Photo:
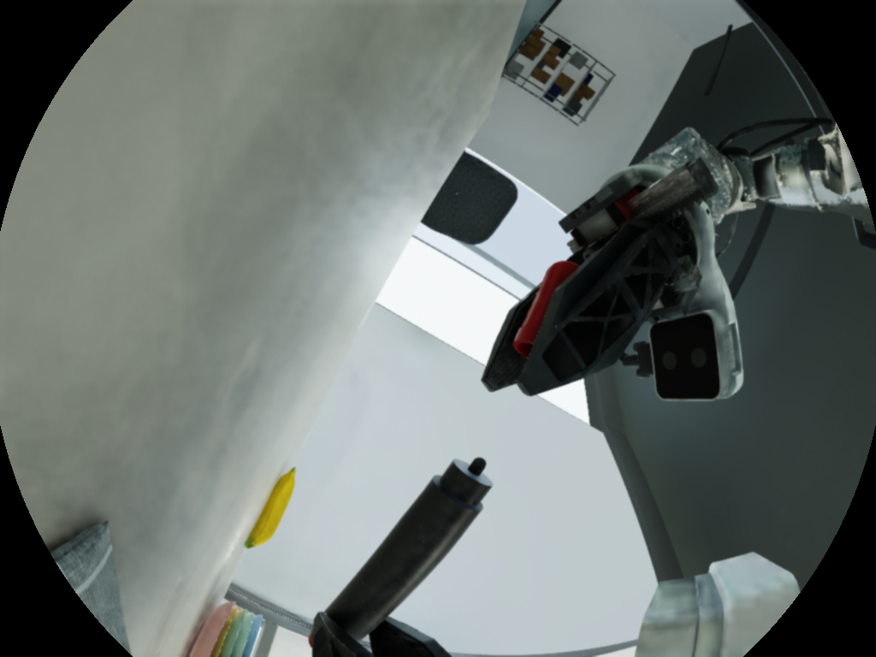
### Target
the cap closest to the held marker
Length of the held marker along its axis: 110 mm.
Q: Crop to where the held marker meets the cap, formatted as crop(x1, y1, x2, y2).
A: crop(300, 290, 650, 640)
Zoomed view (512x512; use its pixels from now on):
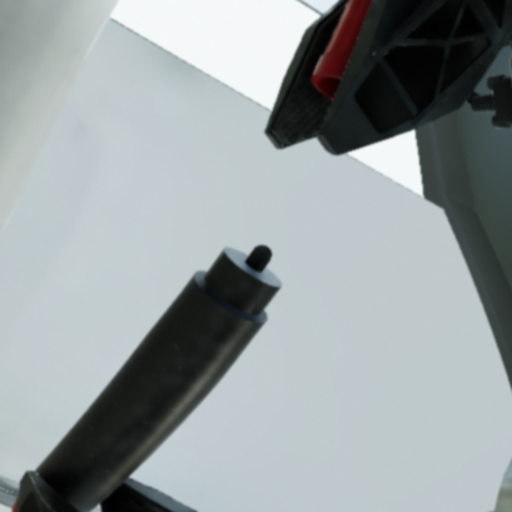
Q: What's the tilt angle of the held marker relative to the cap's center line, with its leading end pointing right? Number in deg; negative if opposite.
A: 7
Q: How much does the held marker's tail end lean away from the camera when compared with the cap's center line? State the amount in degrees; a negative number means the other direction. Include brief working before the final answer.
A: Leading end at [267, 246]
50 mm back along its center line: [138, 411]
If it were straight, that would be at [154, 437]
The difference has a component of 12.0 px farther from the camera
At about 2.12 px/mm, that's 12.0 / 2.12 = 5.7 mm
Its tail end leans asin(5.7 / 50) = 7° that way, so its leading end points closer to the camera
Final answer: 7
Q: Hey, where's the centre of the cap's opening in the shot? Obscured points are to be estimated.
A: [349, 94]
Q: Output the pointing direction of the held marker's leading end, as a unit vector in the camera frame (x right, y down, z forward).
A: [0.54, -0.83, 0.10]
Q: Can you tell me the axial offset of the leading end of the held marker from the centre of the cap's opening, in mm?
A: 35.7 mm
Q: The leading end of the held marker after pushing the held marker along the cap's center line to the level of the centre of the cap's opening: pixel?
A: [341, 90]
